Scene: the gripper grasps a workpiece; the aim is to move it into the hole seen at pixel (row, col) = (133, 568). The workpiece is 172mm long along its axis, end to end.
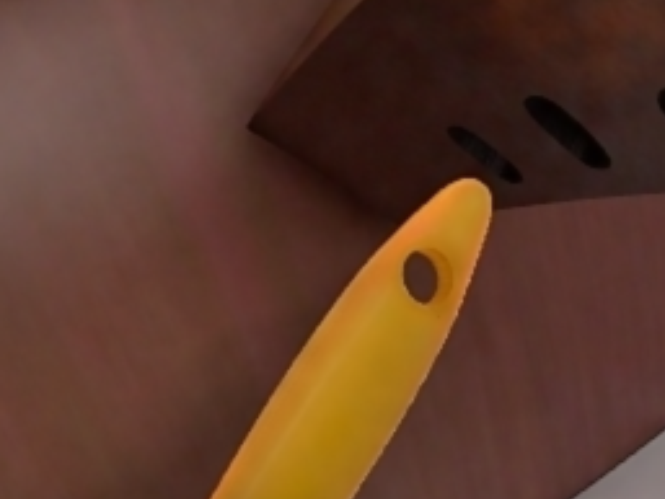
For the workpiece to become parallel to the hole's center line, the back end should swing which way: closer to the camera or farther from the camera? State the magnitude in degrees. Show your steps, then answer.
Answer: If it were straight, the workpiece would be seen about 65° from end-on
It's seen about 59° from end-on
Its back end leans 65 - 59 = 6° closer to the camera, so its leading end points farther from the camera
So: Farther, 6°

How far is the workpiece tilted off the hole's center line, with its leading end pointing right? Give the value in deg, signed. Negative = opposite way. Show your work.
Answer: Leading end at (479, 184)
50 mm back along its center line: (289, 485)
If it were straight, that would be at (308, 493)
The difference has a component of 17.7 px left
At about 7.6 px/mm, that's 17.7 / 7.6 = 2.3 mm
Its back end leans asin(2.3 / 50) = 3° that way, so its leading end points right
So: 3

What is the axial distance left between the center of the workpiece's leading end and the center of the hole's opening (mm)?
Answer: 16.2 mm

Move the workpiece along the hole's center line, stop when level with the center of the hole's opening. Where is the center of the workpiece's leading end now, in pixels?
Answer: (522, 104)
